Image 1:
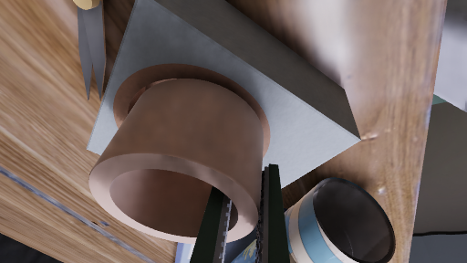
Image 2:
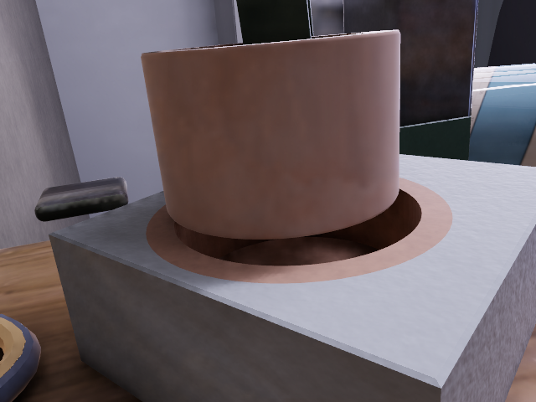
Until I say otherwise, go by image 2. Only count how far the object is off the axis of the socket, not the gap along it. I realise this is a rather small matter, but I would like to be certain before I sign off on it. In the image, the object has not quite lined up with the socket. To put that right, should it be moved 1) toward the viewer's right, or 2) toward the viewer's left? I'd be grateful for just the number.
1
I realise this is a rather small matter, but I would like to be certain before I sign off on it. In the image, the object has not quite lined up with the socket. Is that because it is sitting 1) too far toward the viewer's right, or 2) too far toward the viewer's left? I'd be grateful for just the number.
2
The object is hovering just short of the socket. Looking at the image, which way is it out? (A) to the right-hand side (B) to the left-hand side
B
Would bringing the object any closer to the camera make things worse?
No
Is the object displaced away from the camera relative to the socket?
Yes
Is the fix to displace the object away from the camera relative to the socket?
No
